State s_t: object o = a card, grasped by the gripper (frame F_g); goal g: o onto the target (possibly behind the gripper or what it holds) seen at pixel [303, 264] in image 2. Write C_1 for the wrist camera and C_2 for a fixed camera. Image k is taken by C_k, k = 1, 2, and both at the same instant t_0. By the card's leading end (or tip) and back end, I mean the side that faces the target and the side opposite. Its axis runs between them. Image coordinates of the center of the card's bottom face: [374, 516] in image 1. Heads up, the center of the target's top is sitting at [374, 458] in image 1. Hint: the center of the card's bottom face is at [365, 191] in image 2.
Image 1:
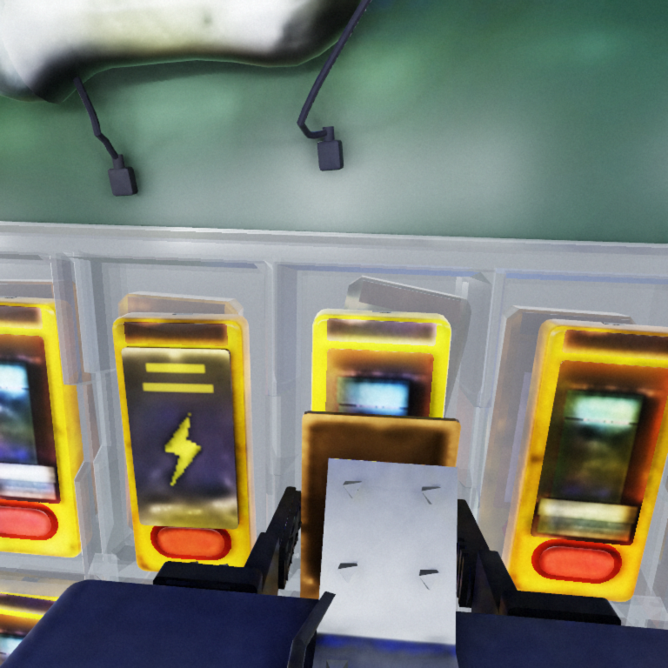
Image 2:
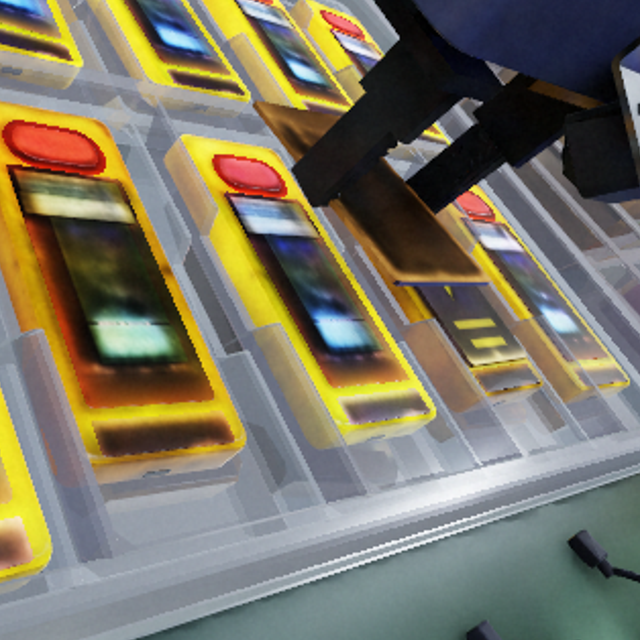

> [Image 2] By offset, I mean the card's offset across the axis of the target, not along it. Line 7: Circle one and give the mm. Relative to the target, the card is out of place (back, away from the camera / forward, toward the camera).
Back, away from the camera, 2 mm
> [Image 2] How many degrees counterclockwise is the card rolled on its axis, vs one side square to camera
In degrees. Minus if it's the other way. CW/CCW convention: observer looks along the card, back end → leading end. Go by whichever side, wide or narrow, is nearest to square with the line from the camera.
-30
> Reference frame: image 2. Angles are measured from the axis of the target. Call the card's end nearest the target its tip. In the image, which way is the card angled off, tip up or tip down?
Tip down
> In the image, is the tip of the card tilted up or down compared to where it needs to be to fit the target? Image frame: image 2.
down
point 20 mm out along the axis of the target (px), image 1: [374, 482]
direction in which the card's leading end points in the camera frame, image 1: [0.05, -0.34, 0.94]
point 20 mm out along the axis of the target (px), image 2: [338, 231]
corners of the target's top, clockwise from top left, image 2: [178, 130], [276, 147], [443, 415], [342, 431]
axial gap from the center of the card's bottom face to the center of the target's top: 38 mm
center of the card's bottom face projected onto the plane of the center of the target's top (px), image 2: [298, 255]
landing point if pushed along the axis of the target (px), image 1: [373, 467]
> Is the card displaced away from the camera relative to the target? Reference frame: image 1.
Yes
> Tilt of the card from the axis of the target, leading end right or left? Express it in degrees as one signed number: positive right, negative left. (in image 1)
-1
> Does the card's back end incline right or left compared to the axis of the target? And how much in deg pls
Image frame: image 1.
1 degree right
